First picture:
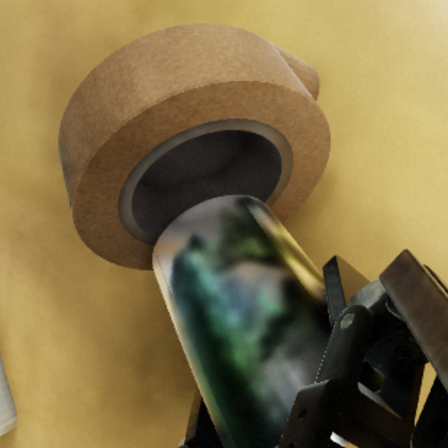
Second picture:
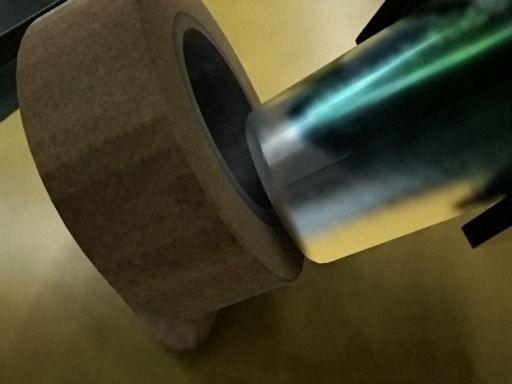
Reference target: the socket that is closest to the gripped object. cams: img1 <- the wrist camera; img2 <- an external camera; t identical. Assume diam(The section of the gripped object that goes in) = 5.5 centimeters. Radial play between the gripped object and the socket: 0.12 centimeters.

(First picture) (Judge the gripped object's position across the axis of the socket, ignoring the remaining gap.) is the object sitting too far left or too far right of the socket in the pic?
too far left

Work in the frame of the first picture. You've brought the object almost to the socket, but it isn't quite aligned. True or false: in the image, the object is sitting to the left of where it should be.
True

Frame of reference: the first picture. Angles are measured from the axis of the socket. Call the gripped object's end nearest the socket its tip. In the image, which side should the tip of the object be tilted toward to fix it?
Right

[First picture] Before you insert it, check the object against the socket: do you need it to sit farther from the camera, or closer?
Closer

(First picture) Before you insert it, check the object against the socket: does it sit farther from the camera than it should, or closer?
Farther

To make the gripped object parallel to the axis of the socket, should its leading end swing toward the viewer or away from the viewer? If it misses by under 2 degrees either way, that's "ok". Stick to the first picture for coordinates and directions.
ok

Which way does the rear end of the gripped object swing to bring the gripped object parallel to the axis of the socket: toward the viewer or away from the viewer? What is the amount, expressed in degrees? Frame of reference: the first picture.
1 degree away
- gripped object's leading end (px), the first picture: (210, 236)
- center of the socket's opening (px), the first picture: (208, 190)
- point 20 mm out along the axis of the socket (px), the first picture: (228, 233)
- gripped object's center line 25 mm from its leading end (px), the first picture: (237, 285)
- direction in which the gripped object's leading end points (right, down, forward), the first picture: [-0.47, -0.70, 0.54]
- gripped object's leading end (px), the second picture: (279, 190)
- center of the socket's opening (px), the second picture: (235, 120)
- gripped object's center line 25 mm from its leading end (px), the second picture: (354, 155)
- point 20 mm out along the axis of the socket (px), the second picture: (297, 91)
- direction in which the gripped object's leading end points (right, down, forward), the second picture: [-0.88, 0.43, 0.21]
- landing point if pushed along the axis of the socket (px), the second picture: (274, 193)
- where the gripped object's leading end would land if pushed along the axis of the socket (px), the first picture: (208, 232)

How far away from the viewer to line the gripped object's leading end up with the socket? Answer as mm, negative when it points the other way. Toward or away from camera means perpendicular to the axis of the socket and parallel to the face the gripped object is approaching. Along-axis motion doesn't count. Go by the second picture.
-8

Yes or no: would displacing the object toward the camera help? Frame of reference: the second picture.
Yes

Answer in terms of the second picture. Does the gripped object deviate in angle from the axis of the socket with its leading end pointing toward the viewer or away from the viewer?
toward

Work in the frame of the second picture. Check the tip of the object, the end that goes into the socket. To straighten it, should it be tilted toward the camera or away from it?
Away from it
